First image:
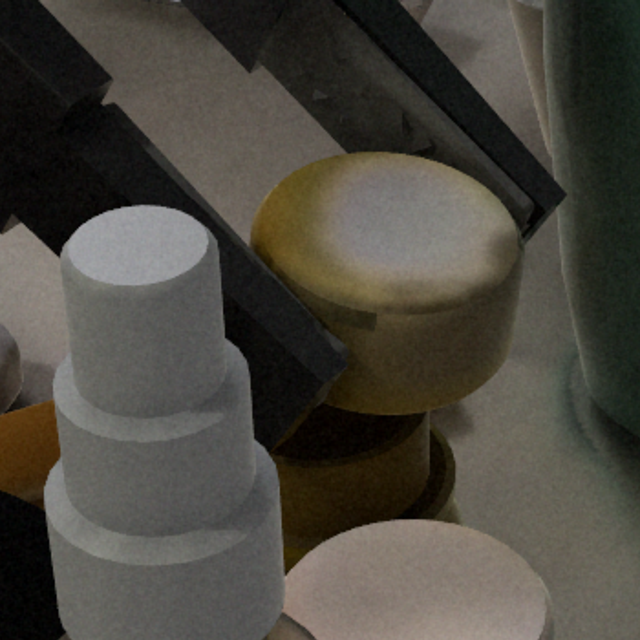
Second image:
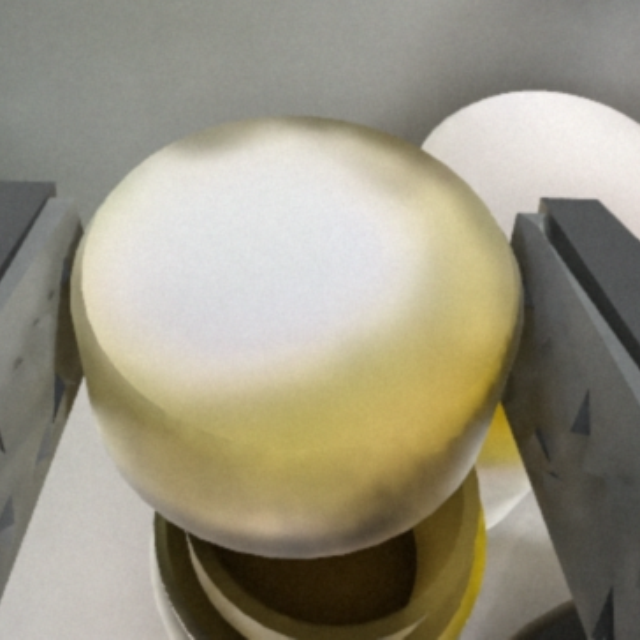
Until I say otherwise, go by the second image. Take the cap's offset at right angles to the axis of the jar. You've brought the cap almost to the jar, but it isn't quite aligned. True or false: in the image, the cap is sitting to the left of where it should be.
True
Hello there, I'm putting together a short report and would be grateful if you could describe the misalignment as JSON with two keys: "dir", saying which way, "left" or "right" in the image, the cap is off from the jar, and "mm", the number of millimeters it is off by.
{"dir": "left", "mm": 5.1}
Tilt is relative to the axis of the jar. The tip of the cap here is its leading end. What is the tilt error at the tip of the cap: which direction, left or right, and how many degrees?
Right, 2°
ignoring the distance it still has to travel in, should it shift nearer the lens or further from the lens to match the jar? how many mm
nearer the lens, 4.8 mm
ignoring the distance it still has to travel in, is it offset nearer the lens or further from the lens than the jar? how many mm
further from the lens, 4.8 mm
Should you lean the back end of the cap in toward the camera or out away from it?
toward
